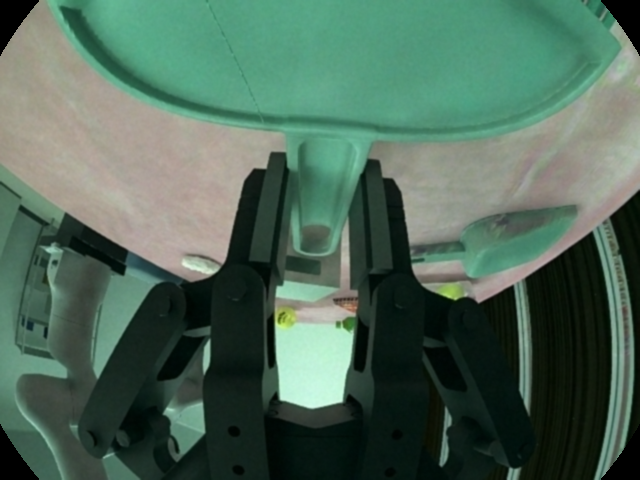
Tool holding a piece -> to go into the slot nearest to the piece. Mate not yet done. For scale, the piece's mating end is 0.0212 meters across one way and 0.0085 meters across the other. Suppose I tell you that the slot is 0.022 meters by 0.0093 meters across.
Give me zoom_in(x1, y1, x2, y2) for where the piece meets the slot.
zoom_in(260, 180, 460, 380)
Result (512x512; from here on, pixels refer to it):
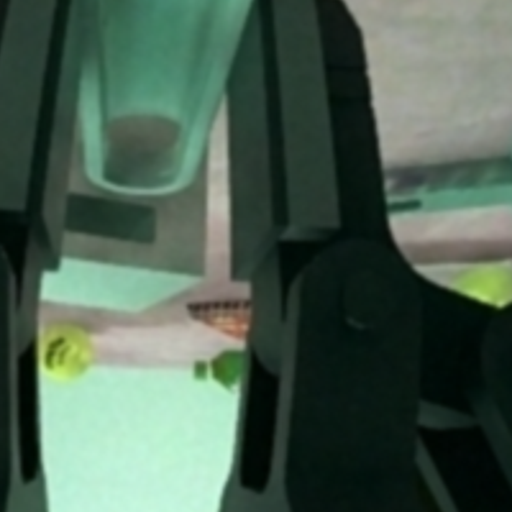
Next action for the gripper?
Swing the piece's rear end 15.2° right, pivoting on its leading end. Shift the piece 3 mm toward the bottom of the picture. Then slide it straight in.
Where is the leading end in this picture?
(138, 176)
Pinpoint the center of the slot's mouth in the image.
(110, 218)
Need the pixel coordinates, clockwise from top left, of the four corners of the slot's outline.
(66, 191), (156, 207), (154, 244), (62, 230)
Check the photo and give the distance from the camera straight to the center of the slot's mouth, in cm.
15.1 cm
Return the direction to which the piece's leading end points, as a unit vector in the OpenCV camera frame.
[-0.07, 0.42, 0.91]
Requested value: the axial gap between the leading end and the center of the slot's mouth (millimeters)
20
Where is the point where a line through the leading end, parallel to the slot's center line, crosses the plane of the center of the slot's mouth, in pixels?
(112, 206)
